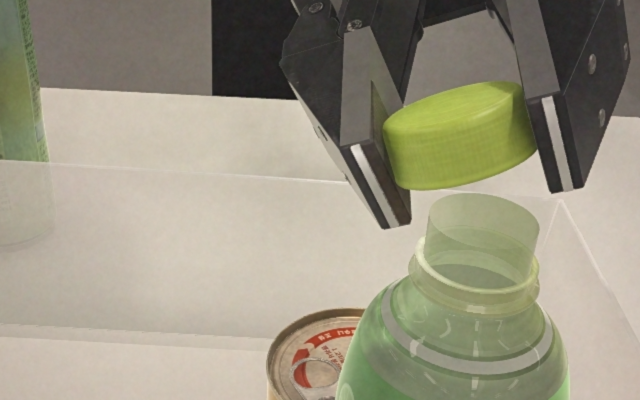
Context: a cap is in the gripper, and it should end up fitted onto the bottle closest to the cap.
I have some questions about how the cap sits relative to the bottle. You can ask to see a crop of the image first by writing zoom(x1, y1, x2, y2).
zoom(270, 60, 570, 360)
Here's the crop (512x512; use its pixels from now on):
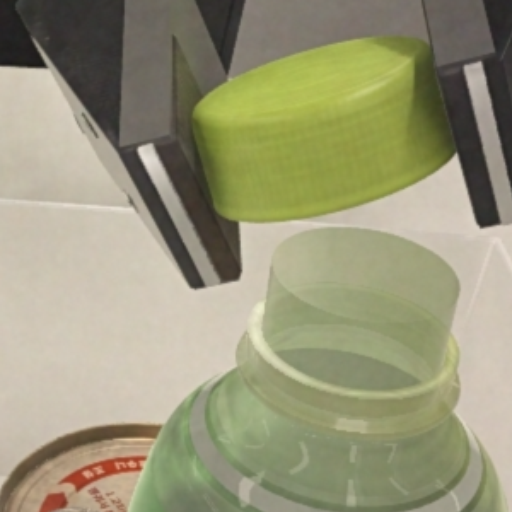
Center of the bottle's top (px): (364, 271)
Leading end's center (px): (334, 171)
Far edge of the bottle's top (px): (371, 228)
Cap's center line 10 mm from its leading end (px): (312, 93)
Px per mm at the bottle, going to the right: 7.5

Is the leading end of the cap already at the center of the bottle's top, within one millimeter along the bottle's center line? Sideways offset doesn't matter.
No
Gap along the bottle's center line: 21.4 mm
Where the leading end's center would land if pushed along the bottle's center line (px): (308, 320)
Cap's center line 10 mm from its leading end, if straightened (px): (347, 94)

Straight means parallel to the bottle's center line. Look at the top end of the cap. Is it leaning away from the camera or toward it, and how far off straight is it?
Away from the camera, 5.9 degrees

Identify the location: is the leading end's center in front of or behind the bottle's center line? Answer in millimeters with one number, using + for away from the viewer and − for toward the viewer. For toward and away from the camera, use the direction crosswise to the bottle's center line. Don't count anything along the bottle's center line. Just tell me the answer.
-15.2

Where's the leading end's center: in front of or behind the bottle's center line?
In front
